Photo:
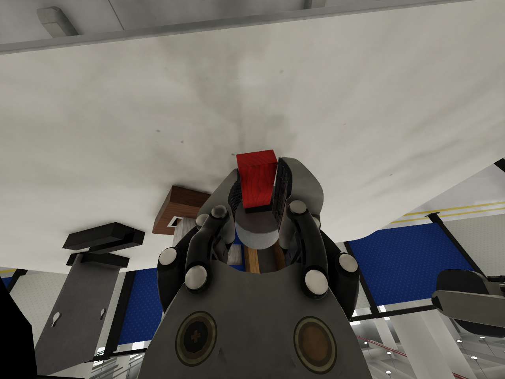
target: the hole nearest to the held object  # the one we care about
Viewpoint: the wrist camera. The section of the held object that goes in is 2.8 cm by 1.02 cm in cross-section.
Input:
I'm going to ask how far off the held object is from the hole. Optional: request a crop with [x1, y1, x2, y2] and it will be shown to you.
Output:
[210, 120, 310, 220]
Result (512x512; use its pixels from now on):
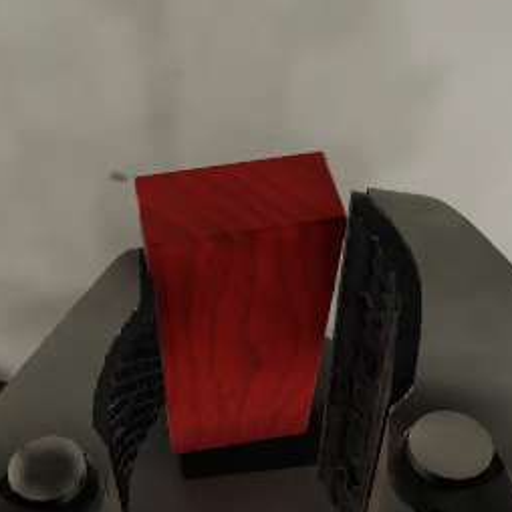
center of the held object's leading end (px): [238, 434]
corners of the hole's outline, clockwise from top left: [173, 413], [327, 397], [342, 462], [180, 480]
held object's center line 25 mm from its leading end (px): [238, 367]
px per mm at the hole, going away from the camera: 4.3
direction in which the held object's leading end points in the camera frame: [0.02, 0.56, 0.83]
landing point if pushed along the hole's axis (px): [238, 438]
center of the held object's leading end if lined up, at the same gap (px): [256, 433]
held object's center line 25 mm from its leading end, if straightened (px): [240, 368]
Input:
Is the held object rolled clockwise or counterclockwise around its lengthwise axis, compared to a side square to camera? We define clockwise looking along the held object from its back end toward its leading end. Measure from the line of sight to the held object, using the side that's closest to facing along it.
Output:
counterclockwise
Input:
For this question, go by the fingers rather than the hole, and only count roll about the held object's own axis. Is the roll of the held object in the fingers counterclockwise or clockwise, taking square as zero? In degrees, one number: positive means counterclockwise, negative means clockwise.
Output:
+12.1
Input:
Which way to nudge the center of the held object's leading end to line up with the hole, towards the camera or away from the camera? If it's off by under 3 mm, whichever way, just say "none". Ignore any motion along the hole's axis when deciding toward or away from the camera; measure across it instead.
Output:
none
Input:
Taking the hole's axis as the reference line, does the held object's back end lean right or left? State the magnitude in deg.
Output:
1.0 degrees left
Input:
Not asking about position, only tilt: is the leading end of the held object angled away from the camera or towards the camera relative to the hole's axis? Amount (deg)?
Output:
0.6 degrees towards
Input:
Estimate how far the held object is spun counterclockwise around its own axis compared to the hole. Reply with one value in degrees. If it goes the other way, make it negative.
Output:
+3.2
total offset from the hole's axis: 3.8 mm
